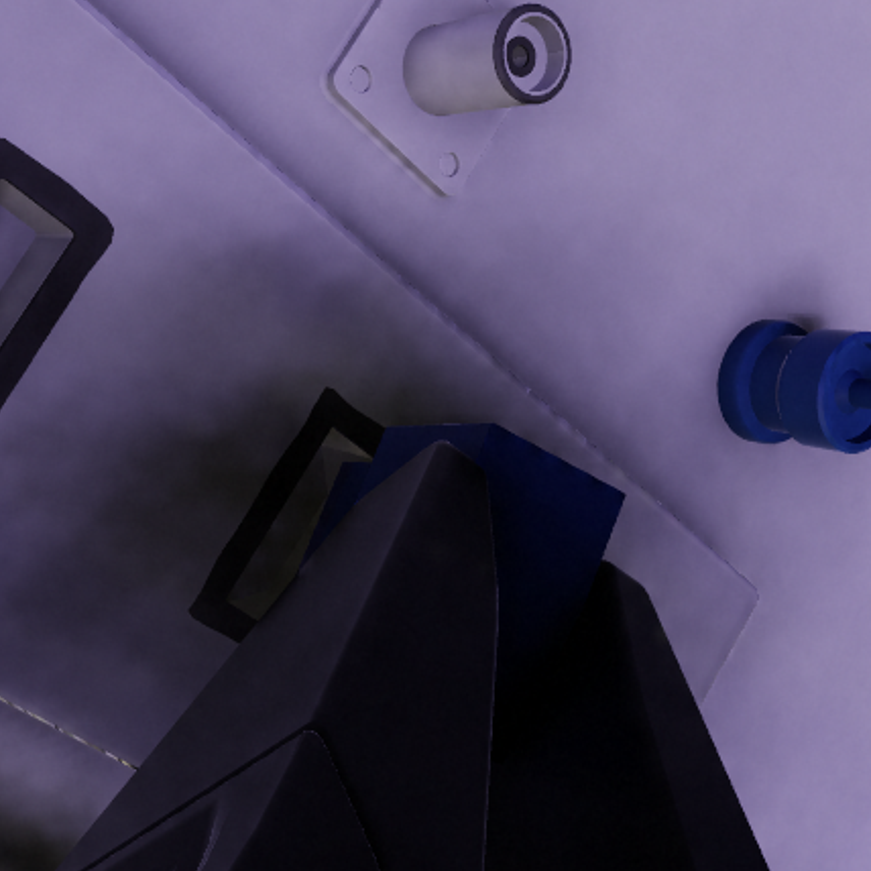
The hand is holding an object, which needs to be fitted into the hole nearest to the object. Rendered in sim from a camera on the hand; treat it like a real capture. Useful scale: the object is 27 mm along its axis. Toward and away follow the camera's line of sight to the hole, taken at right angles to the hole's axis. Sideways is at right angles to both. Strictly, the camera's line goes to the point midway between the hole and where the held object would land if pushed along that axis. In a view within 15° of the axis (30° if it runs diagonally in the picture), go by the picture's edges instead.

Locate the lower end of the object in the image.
x=345, y=568
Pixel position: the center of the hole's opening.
x=319, y=537
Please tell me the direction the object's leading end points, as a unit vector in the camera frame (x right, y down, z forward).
[-0.43, -0.03, 0.90]
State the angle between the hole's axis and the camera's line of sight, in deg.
31°
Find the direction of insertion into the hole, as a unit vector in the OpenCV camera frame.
[-0.52, -0.17, 0.84]
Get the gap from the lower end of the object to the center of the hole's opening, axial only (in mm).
8 mm
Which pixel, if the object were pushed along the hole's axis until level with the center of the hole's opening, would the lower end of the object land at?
x=299, y=549
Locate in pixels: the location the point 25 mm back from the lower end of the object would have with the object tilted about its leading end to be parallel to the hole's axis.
x=522, y=643
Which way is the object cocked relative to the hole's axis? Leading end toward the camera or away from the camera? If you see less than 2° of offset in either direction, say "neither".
Away
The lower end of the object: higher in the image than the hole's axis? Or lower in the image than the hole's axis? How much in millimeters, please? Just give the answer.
Lower, 2 mm
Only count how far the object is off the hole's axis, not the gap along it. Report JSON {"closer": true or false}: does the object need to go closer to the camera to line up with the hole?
{"closer": false}
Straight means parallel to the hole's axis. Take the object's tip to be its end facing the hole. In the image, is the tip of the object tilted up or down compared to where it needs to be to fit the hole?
down
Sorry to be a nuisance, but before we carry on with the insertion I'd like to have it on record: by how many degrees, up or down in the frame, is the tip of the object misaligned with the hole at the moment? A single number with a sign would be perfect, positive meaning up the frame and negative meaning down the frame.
-5°
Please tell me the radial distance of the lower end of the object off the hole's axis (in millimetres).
2 mm
